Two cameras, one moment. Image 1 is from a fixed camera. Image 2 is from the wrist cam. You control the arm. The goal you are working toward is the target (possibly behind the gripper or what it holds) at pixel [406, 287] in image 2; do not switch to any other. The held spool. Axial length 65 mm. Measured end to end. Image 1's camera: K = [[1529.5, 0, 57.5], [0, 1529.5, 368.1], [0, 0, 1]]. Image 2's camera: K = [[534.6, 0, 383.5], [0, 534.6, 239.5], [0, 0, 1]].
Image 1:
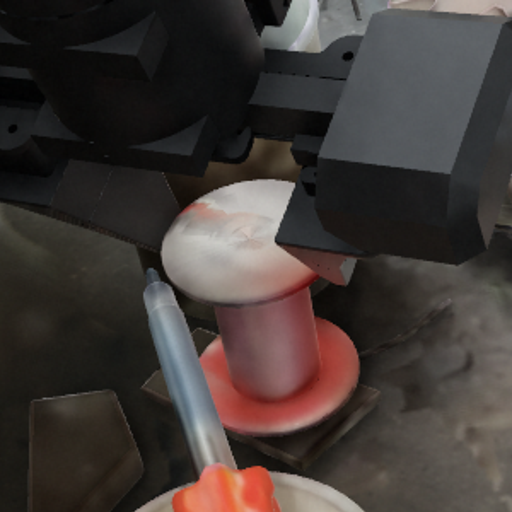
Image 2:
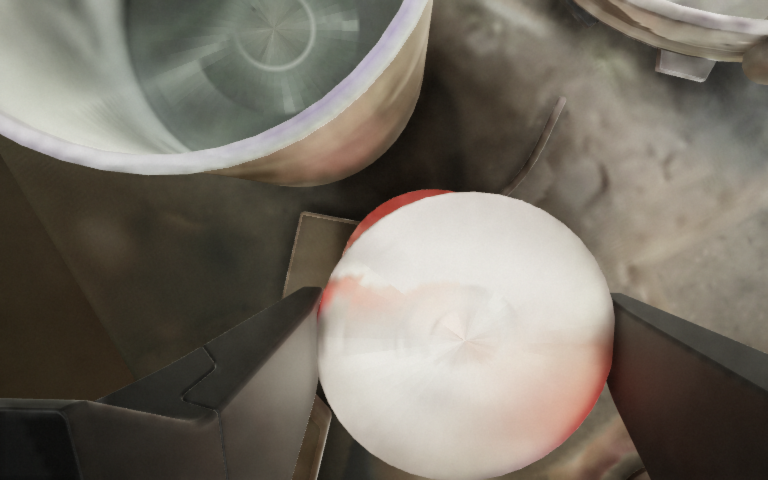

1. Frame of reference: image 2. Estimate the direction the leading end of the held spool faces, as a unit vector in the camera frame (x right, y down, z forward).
[0.00, -0.10, 0.99]
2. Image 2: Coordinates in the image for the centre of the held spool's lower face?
x=429, y=279
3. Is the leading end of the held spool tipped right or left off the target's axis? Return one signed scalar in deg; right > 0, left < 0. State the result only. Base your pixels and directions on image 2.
-1.4
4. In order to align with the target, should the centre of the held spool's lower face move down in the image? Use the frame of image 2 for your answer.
Yes
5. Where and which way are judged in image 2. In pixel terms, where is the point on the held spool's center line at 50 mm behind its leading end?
x=450, y=320
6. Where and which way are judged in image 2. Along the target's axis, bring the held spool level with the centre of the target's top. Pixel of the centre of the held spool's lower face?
x=428, y=277
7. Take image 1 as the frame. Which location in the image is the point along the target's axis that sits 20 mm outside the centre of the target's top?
x=246, y=349
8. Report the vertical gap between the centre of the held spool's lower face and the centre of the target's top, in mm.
5.4 mm
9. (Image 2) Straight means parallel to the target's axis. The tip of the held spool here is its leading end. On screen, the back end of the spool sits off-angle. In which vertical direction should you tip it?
Up
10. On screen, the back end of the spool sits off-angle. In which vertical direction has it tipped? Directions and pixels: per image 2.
Down
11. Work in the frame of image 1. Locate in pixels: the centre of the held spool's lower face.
x=276, y=375
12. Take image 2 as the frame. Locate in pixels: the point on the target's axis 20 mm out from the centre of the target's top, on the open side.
x=407, y=299
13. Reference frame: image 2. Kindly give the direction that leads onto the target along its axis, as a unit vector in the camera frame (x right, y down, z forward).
[0.02, -0.07, 1.00]
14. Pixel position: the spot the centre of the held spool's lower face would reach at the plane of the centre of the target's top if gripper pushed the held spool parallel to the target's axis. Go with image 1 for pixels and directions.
x=278, y=386
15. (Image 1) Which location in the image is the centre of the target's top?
x=255, y=389
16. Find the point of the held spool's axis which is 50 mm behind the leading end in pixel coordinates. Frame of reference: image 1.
x=254, y=273
